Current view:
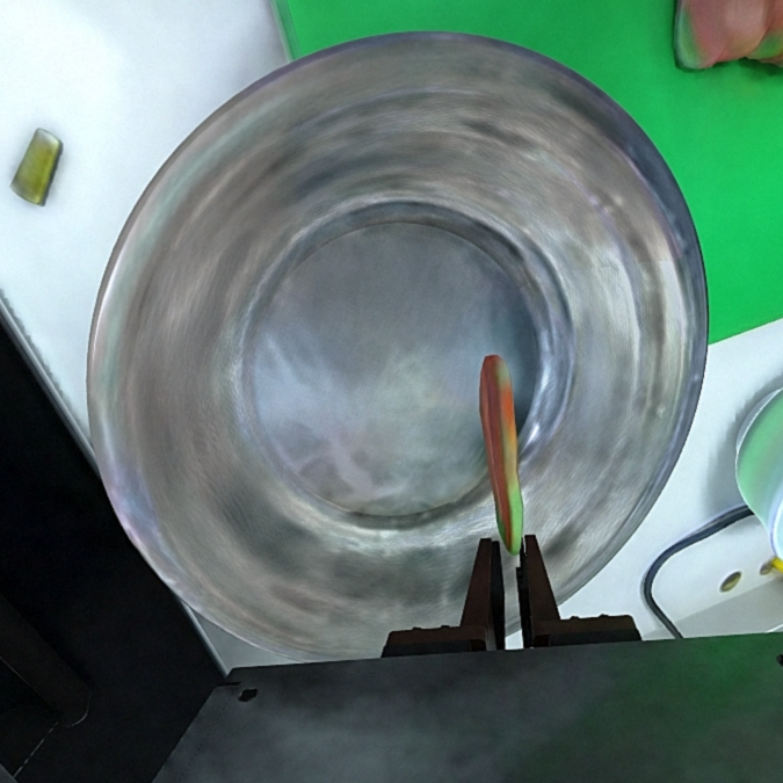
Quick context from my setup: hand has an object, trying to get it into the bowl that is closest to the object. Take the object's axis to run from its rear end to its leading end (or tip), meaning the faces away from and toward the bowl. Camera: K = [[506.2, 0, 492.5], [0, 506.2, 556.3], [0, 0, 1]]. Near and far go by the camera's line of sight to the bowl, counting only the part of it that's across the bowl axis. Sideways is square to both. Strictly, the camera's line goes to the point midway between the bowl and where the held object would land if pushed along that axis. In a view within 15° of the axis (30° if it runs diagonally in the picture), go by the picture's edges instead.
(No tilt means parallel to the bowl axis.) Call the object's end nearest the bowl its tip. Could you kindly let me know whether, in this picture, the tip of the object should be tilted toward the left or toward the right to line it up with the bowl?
The tip should be tilted toward the left.
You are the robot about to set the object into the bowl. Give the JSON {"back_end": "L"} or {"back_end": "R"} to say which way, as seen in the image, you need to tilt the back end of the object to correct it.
{"back_end": "R"}
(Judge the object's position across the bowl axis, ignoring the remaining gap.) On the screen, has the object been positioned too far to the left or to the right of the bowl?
It has been positioned too far to the right.
